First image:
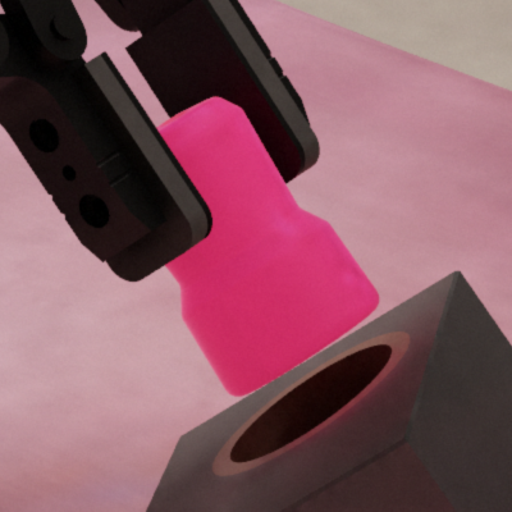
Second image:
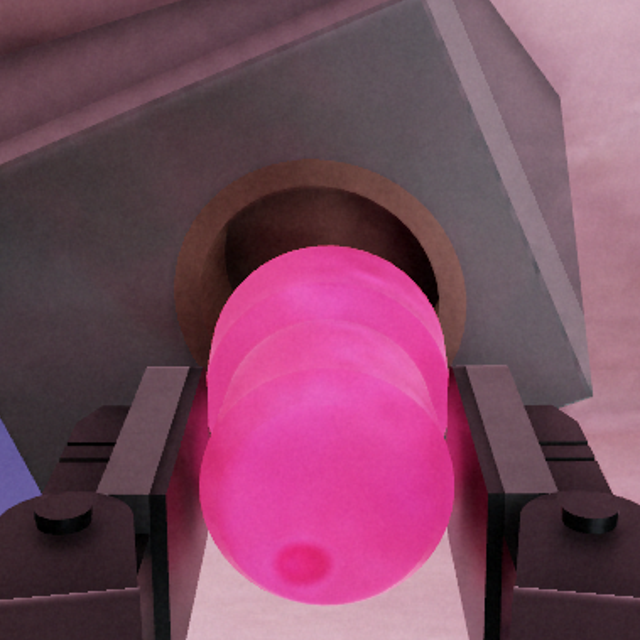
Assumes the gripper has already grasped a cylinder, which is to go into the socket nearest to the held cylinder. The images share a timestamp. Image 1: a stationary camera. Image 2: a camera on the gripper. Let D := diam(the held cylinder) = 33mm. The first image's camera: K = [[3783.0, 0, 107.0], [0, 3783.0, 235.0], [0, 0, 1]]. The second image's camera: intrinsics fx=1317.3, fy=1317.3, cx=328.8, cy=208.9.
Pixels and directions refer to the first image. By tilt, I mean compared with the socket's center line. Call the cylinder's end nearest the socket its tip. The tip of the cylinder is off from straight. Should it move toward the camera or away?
away
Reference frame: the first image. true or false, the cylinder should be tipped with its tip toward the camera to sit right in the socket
false
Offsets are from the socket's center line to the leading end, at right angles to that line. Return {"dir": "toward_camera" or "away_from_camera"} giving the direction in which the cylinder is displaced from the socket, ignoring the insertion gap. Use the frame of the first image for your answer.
{"dir": "toward_camera"}
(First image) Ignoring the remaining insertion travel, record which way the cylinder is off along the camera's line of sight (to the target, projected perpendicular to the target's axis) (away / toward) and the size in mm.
Toward, 1.0 mm
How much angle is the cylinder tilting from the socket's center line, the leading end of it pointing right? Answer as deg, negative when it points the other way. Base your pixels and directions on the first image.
-2
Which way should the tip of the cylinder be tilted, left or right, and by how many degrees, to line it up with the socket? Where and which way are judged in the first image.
Right, 2 degrees
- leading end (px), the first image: [309, 352]
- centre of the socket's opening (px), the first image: [310, 403]
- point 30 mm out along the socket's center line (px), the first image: [217, 271]
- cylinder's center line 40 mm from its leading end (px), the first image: [188, 168]
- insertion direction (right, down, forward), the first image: [0.57, 0.80, 0.16]
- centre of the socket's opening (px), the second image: [318, 301]
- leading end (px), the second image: [328, 352]
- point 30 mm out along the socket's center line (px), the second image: [283, 390]
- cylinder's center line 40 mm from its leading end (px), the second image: [327, 474]
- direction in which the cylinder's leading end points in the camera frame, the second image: [0.00, -0.24, 0.97]
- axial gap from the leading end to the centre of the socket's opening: 0.0082 m
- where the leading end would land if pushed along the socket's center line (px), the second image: [335, 330]
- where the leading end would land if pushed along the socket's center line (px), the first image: [334, 388]
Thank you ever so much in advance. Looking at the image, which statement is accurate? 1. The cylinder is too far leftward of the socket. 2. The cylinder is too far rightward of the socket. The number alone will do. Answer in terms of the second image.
2
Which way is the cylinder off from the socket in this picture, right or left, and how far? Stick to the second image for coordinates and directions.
Right, 3.9 mm
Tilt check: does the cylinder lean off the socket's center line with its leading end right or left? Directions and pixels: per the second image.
left
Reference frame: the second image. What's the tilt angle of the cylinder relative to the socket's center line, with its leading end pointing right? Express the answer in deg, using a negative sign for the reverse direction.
-6
